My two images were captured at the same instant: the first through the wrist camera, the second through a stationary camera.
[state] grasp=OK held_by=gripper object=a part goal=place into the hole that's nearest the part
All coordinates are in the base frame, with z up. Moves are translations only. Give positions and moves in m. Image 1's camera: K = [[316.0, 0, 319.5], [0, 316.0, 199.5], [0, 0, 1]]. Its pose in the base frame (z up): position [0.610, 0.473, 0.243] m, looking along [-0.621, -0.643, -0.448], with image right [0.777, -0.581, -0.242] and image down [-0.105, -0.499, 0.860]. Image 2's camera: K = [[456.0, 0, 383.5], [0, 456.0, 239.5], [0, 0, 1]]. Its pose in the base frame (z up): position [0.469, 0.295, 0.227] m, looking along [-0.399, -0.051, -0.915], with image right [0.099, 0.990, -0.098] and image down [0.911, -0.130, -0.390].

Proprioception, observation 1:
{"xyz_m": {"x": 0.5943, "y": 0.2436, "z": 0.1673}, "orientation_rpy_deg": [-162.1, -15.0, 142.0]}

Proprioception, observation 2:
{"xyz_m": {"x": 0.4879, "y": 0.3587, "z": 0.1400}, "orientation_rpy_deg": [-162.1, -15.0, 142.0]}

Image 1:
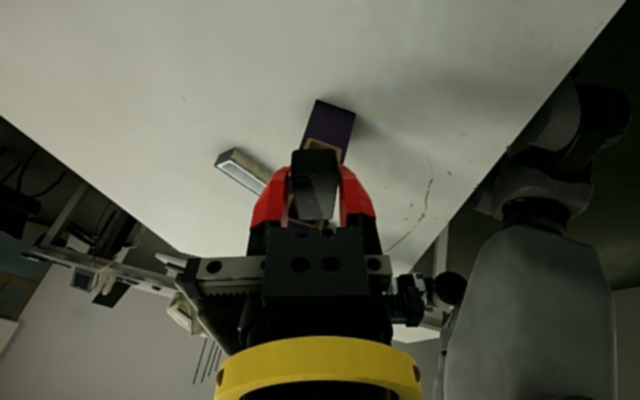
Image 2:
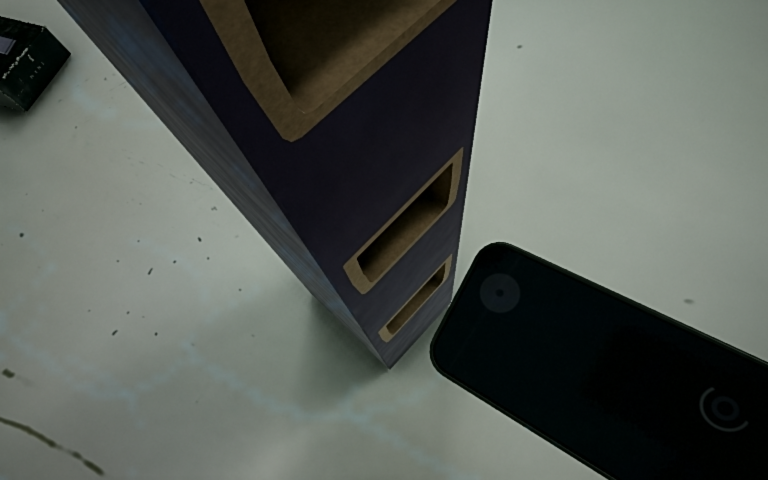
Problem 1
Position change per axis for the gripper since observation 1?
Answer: {"x": -0.1064, "y": 0.1151, "z": -0.0273}
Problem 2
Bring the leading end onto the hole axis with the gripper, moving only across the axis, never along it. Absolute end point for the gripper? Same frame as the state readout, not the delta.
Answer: {"x": 0.4835, "y": 0.3638, "z": 0.1340}
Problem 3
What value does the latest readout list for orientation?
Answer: [-162.1, -15.0, 142.0]
